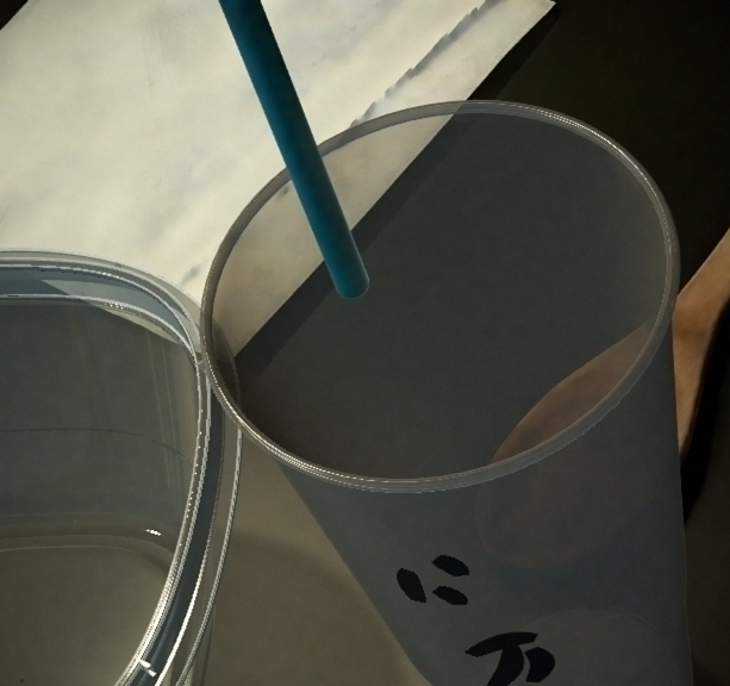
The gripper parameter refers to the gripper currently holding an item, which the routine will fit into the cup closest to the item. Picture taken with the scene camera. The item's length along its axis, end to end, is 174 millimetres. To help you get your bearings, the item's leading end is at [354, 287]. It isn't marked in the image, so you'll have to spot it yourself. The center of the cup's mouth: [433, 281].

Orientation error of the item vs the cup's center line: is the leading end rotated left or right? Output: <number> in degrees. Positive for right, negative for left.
0
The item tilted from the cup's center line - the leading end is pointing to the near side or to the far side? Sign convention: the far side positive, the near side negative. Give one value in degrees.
0
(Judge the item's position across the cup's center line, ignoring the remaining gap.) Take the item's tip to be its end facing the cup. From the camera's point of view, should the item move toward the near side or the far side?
Toward the near side.
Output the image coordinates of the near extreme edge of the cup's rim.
[501, 460]
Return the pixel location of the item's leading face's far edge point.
[349, 275]
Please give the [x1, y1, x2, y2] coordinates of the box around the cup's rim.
[210, 106, 667, 477]
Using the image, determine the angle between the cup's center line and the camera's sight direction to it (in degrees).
41
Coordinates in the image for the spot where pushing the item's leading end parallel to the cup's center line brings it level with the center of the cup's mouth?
[355, 291]
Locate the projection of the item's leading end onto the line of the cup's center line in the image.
[432, 277]
